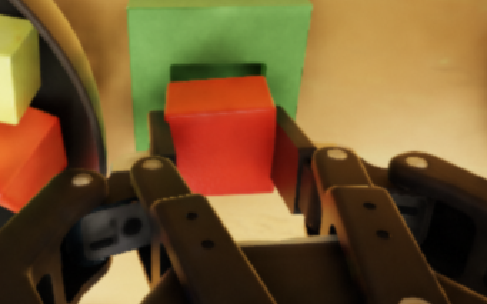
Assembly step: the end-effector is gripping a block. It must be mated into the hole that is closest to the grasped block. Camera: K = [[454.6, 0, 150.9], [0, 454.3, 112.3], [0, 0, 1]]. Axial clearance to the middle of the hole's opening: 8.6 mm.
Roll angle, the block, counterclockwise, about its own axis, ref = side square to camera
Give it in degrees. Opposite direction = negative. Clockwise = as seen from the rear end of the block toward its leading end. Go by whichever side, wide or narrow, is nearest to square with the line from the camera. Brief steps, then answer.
Across its leading end, its midline runs from (171, 122) to (264, 115)
Square to the camera, that would run from (171, 124) to (264, 113)
So it's rolled about 3° clockwise
So: -3

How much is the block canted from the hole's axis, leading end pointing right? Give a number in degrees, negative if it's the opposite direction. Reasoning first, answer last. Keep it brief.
Leading end at (217, 119)
20 mm back along its center line: (220, 147)
If it were straight, that would be at (221, 149)
The difference has a component of 0.2 px left
At about 2.88 px/mm, that's 0.2 / 2.88 = 0.1 mm
Its rear end leans asin(0.1 / 20) = 0° that way
So: 0

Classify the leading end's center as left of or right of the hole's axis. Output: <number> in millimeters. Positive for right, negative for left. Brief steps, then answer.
Leading end at (217, 119), hole at (216, 104)
Gap along the axis ≈ 8.6 mm
Pushed straight in, it lands at (216, 107)
Its miss has a component of 0.6 px left
Scale that way ≈ 2.5 px/mm
Offset = 0.6 / 2.5 = 0.2 mm
So: -0.2

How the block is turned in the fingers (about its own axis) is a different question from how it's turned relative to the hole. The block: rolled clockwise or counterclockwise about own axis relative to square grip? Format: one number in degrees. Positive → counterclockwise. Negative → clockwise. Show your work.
Across its leading end, its midline runs from (171, 122) to (264, 115)
Square in the fingers, that would run from (170, 118) to (264, 119)
So it's rolled about 6° counterclockwise
So: +6

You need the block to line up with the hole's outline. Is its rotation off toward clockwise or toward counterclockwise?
It's off toward counterclockwise.

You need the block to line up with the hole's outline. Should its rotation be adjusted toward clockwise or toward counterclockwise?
It should be adjusted toward clockwise.

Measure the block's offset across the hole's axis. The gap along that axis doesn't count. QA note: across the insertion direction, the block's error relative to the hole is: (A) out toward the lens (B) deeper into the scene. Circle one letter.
B

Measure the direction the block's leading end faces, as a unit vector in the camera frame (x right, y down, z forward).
[0.07, -0.49, 0.87]
